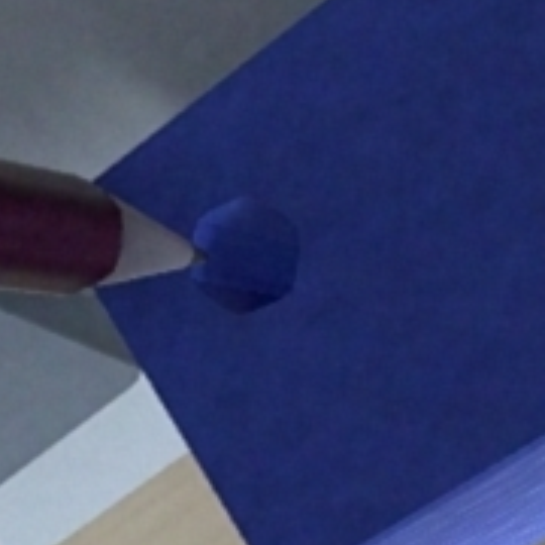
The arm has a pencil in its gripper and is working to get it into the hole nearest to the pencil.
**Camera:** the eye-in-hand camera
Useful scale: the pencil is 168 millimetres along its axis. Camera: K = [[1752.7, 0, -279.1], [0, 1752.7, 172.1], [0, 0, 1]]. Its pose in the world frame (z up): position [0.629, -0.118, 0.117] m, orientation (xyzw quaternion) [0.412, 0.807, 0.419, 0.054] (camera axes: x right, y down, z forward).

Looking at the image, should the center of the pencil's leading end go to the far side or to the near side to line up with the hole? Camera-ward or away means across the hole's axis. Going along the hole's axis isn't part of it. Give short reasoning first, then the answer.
Leading end at (203, 257), hole at (244, 255)
Gap along the axis ≈ 2.6 mm
Pushed straight in, it lands at (217, 260)
Its miss has a component of 25.2 px to the far side
Scale that way ≈ 12.11 px/mm
Offset = 25.2 / 12.11 = 2.1 mm
Final answer: Near side
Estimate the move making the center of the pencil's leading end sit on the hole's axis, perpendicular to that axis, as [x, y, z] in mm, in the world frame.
[-2.0, 0.2, 1.0]
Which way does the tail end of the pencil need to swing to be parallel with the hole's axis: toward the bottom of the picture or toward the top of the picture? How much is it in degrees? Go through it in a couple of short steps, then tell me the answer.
Leading end at (203, 257)
20 mm back along its center line: (81, 237)
If it were straight, that would be at (82, 229)
The difference has a component of 7.3 px toward the bottom of the picture
At about 14.42 px/mm, that's 7.3 / 14.42 = 0.5 mm
Its tail end leans asin(0.5 / 20) = 1° that way, so its leading end points toward the top of the picture
Final answer: Up, 1 degree
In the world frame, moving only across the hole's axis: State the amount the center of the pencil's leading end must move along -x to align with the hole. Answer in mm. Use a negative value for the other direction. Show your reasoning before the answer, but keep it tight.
Move toward the bottom of the picture ≈ -0.9 mm, along [0.76, 0.15, 0.63]
Move to the far side ≈ -2.1 mm, along [0.65, -0.18, -0.74]
x: -0.9 × 0.76 + -2.1 × 0.65 = -2.0 mm
Final answer: 2.0
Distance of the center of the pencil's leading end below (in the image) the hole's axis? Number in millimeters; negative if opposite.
0.9
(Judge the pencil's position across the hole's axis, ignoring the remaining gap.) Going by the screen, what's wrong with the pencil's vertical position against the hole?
It's low
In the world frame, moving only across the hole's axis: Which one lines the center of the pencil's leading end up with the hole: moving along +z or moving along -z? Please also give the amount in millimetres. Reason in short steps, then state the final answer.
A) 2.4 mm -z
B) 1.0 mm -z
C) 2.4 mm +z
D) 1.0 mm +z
Move toward the bottom of the picture ≈ -0.9 mm, along [0.76, 0.15, 0.63]
Move to the far side ≈ -2.1 mm, along [0.65, -0.18, -0.74]
z: -0.9 × 0.63 + -2.1 × -0.74 = 1.0 mm
Final answer: D
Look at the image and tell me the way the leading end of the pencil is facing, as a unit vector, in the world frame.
[-0.02, 0.97, -0.25]
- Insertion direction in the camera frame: [0.63, 0.13, 0.77]
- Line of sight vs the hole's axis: 23 degrees
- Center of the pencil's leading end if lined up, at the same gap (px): (230, 251)
